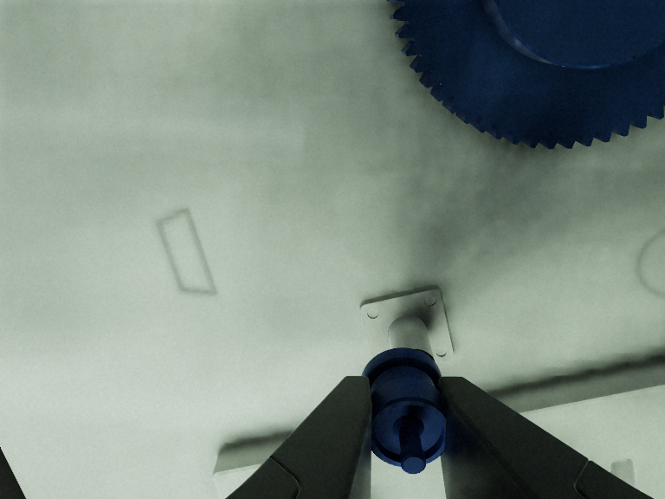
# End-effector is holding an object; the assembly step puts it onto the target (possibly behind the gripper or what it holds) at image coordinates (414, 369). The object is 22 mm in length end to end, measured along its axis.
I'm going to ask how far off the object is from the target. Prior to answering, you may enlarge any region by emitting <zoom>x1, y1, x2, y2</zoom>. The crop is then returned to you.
<zoom>300, 280, 500, 480</zoom>
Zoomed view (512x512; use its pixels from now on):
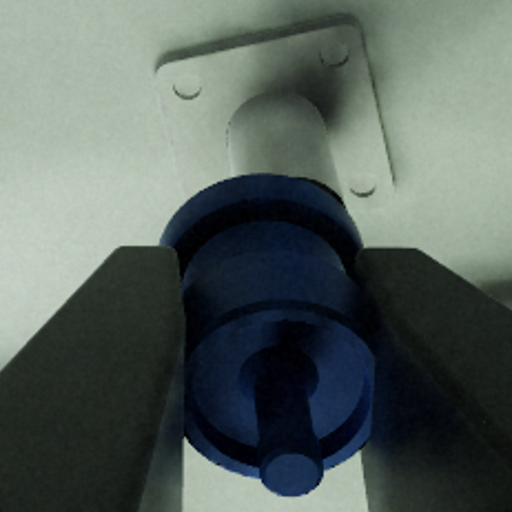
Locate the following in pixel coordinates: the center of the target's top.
(294, 230)
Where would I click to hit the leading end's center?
(259, 260)
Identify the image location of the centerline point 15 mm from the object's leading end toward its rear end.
(278, 393)
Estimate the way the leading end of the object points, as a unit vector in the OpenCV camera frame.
[0.02, -0.35, 0.94]
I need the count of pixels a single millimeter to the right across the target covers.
13.4
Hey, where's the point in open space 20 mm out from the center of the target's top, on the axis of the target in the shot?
(325, 391)
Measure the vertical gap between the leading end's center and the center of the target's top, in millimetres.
6.5 mm
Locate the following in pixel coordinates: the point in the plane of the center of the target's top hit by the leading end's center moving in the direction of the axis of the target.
(252, 214)
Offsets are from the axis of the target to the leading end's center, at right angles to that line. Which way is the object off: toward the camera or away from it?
Toward the camera, 1.8 mm.
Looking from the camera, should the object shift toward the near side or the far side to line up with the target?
Far side
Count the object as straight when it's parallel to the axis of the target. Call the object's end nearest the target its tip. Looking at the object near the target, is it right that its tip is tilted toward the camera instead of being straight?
Yes
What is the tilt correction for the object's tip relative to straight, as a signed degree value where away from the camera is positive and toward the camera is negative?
+2°
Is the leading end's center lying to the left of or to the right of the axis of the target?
Left
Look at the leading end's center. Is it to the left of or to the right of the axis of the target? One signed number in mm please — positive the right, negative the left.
-2.9
